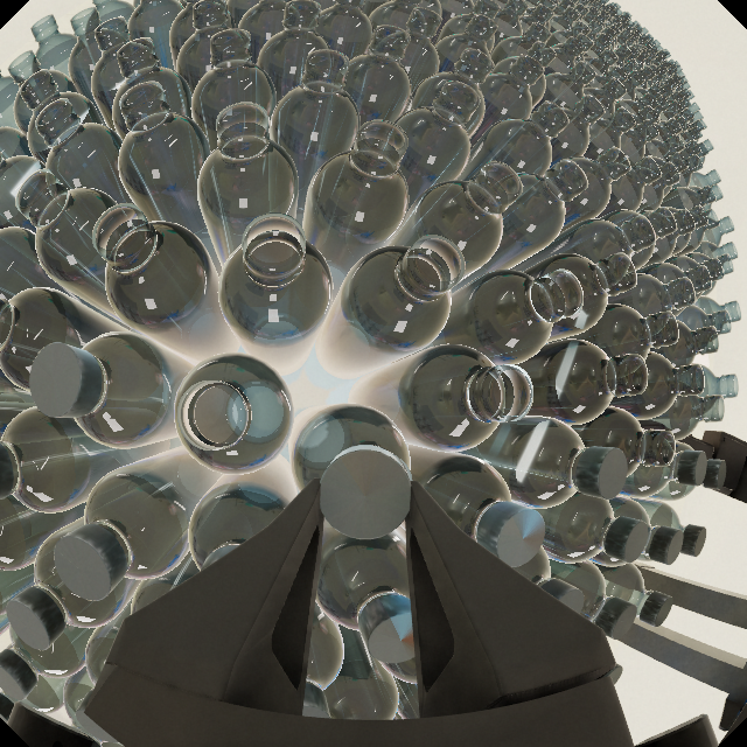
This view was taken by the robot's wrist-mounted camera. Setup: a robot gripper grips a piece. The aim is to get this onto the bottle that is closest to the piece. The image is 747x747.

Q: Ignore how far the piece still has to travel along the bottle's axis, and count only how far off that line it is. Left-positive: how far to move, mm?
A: -7 mm

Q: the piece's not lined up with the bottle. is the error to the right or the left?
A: to the left

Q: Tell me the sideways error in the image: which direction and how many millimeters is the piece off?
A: Left, 7 mm

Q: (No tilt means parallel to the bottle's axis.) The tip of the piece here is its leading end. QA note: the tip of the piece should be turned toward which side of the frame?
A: Left

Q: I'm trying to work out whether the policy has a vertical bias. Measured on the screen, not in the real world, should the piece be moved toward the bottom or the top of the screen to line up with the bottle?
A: Bottom
